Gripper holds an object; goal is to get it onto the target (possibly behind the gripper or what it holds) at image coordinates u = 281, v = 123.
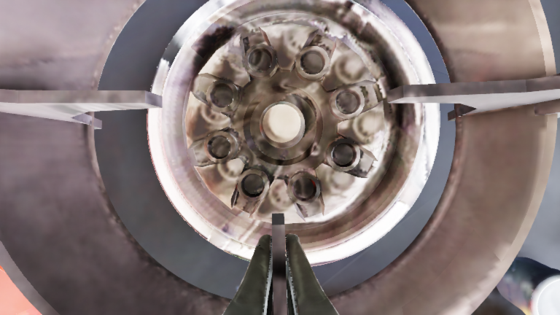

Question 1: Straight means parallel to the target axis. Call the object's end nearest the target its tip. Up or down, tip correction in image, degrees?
Up 5°
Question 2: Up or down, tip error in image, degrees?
Down 5°
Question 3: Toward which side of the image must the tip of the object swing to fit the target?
Right
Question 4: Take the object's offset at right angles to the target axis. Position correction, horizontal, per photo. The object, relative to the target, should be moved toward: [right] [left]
Right
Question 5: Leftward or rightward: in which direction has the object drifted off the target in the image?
Leftward
